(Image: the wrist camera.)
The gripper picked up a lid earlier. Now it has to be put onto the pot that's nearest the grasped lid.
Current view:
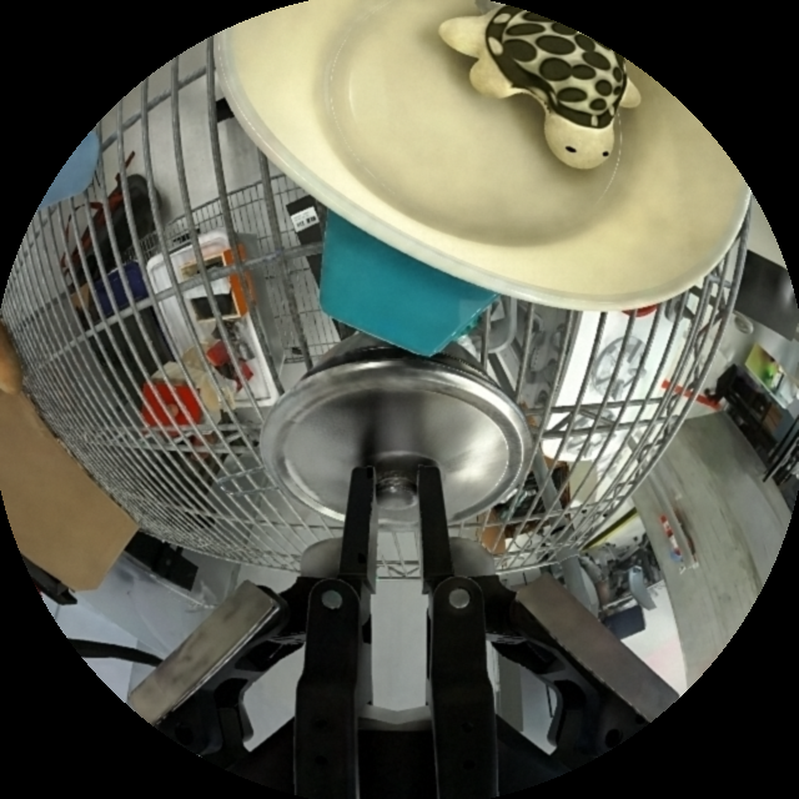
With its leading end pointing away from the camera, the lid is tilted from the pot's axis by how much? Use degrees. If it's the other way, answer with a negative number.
-2

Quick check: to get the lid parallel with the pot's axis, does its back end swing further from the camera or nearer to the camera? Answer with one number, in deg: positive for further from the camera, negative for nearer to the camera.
-2

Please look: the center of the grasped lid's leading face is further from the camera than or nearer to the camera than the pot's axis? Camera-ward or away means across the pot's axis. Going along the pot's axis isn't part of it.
Nearer

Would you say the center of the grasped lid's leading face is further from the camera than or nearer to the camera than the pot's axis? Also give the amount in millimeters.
5.7 mm nearer

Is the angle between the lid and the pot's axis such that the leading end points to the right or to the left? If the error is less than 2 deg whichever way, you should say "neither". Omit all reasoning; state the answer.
neither

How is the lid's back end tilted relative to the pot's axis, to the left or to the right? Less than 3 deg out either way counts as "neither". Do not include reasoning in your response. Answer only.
neither

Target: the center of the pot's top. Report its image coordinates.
[398, 454]

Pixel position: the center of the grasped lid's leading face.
[396, 475]

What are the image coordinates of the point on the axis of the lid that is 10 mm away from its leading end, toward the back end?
[395, 499]

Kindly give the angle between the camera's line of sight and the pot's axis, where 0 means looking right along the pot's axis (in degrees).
50

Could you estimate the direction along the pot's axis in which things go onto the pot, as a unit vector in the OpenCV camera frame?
[0.02, -0.62, 0.78]

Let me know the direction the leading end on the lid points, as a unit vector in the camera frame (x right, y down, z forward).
[0.00, -0.65, 0.76]

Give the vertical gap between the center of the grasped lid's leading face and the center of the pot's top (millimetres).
14.6

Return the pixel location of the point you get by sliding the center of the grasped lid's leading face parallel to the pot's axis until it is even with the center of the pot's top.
[397, 445]

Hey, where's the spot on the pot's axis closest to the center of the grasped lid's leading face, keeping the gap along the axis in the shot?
[397, 484]

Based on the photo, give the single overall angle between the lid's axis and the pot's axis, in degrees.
2
